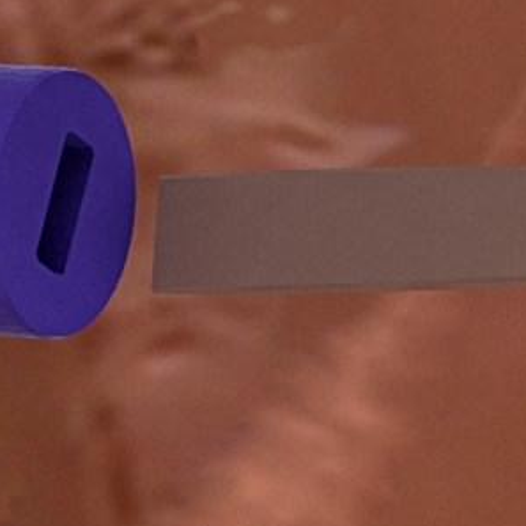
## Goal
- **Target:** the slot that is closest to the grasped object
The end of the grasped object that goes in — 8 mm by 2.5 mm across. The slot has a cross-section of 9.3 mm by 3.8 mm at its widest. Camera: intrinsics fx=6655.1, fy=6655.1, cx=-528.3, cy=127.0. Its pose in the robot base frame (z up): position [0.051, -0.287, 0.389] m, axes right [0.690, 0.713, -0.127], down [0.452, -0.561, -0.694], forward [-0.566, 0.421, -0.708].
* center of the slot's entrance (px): (65, 203)
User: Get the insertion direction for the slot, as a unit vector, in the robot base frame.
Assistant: [-0.91, -0.29, -0.30]
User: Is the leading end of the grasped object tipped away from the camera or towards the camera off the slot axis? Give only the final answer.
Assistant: away
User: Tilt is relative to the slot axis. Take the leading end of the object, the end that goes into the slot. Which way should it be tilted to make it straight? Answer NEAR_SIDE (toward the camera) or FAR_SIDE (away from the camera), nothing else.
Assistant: NEAR_SIDE
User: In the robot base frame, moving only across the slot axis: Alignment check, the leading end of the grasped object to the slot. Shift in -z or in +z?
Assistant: +z
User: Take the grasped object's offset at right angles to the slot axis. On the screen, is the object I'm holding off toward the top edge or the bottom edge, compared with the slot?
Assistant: bottom
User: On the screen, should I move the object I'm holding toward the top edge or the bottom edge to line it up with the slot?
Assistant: top
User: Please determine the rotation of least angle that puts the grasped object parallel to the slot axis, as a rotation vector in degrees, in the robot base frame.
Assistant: [-1, 5, -1]
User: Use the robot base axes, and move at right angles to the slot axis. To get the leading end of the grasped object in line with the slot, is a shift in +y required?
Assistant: no
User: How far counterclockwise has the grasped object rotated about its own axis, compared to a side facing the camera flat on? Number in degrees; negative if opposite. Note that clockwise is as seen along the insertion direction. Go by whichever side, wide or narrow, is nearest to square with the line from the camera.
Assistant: -9
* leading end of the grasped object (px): (158, 234)
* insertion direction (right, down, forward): [-0.79, -0.04, 0.61]
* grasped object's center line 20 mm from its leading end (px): (413, 229)
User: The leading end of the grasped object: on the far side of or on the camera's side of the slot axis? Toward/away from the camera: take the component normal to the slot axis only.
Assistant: far side
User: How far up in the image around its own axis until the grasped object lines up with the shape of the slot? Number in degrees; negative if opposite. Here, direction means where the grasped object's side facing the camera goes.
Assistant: 13
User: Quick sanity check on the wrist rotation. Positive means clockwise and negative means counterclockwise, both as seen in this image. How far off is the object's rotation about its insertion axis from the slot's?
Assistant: -13°
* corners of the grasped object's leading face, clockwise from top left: (158, 174), (165, 176), (157, 294), (150, 292)
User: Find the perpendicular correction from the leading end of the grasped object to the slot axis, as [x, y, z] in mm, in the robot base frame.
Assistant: [-0.6, -4.6, 6.2]
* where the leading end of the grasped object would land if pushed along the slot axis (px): (124, 232)
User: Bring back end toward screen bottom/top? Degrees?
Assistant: Toward screen bottom, 4°
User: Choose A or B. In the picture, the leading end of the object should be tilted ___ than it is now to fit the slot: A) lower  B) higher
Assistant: B
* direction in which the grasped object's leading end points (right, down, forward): [-0.76, 0.03, 0.65]
